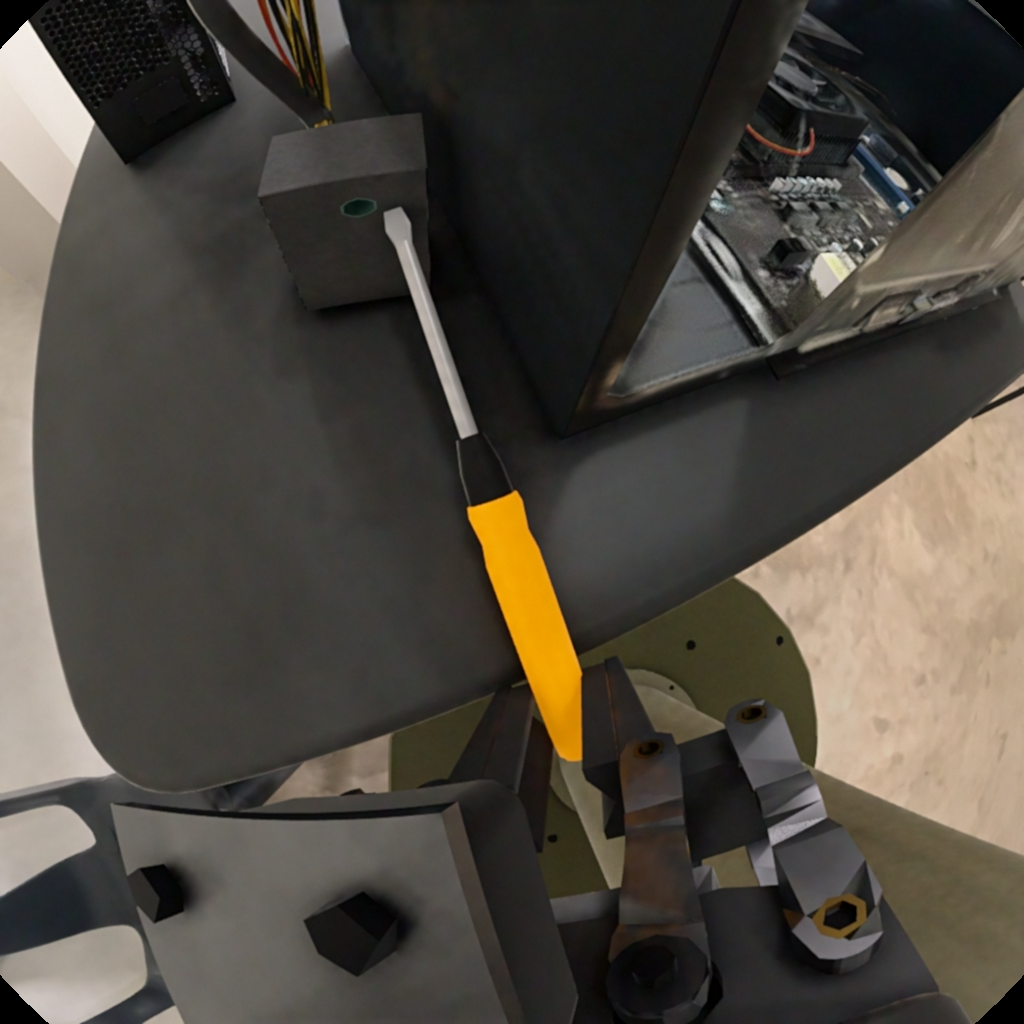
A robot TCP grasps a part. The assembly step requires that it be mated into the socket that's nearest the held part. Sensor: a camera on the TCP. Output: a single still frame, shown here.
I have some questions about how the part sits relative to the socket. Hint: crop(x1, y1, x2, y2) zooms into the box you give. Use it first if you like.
crop(290, 150, 460, 320)
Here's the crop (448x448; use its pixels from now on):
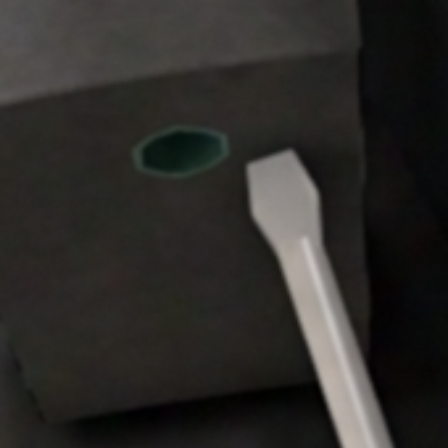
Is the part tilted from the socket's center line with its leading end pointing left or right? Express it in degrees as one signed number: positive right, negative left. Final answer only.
-13
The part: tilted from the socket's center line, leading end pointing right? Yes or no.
No
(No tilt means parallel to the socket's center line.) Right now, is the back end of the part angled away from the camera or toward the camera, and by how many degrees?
Away from the camera, 14 degrees
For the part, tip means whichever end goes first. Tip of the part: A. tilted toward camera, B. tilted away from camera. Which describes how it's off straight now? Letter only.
A
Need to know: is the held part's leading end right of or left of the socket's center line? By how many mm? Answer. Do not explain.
10 mm right
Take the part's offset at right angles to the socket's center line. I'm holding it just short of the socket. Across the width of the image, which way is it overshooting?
To the right.
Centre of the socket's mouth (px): (180, 152)
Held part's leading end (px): (270, 159)
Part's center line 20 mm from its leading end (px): (318, 301)
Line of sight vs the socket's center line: 42°
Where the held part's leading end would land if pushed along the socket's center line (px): (269, 146)
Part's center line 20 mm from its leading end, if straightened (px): (276, 282)
